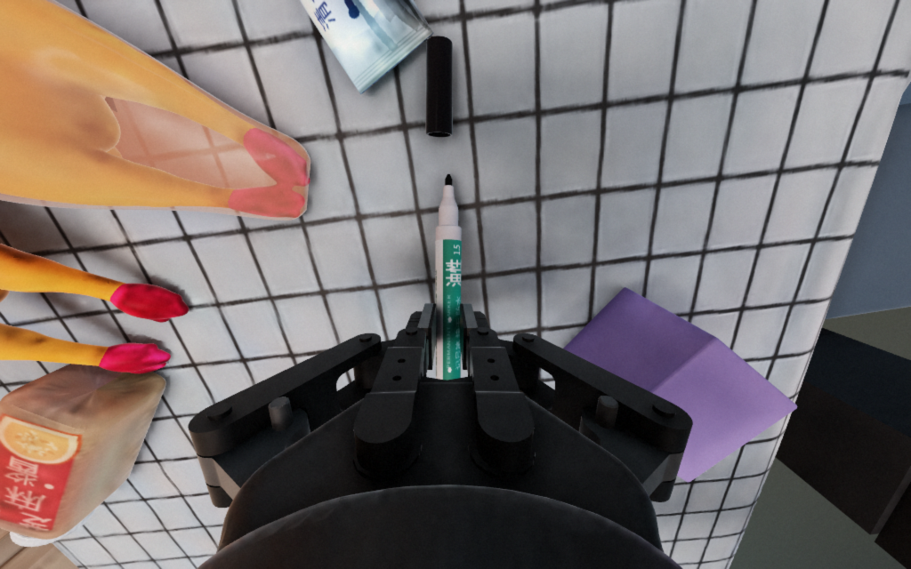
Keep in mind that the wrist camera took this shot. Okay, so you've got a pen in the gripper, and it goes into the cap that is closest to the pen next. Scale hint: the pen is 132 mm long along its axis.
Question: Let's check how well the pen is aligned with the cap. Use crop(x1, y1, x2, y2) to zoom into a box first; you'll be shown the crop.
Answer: crop(400, 100, 510, 210)
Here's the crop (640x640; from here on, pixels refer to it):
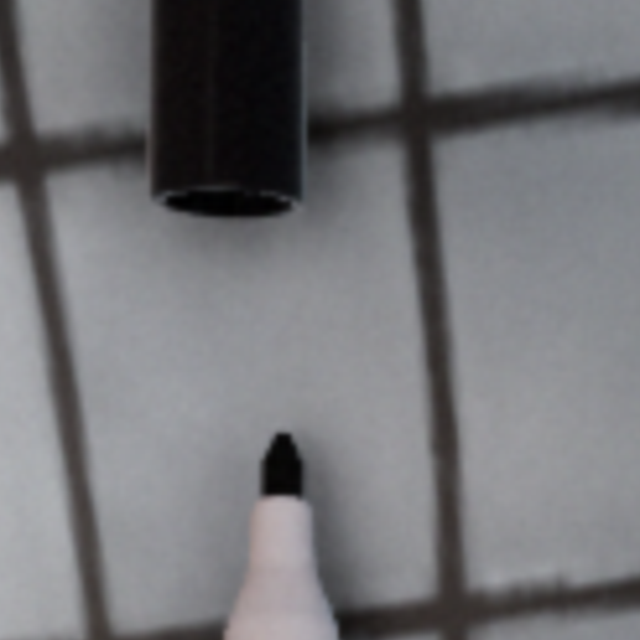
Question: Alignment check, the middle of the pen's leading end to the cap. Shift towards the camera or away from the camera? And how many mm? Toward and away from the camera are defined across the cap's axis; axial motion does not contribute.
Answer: Unclear from this view: probably between 8.0 mm towards and 3.0 mm away. I'd look again from closer, or from another side.
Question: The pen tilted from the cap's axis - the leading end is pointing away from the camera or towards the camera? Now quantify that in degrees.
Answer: 19° away
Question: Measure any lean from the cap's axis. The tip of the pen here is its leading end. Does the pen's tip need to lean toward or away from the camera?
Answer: It needs to lean toward the camera.
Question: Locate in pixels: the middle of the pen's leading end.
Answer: (282, 435)
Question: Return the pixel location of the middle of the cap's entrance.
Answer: (227, 204)
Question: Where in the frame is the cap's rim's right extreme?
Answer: (290, 206)
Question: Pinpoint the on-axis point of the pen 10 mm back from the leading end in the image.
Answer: (282, 533)
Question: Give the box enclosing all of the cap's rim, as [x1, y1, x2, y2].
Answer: [165, 191, 289, 216]
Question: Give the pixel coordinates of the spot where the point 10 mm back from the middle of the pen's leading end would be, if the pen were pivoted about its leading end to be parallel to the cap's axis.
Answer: (281, 538)
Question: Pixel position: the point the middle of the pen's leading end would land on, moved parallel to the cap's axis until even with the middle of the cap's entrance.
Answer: (285, 209)
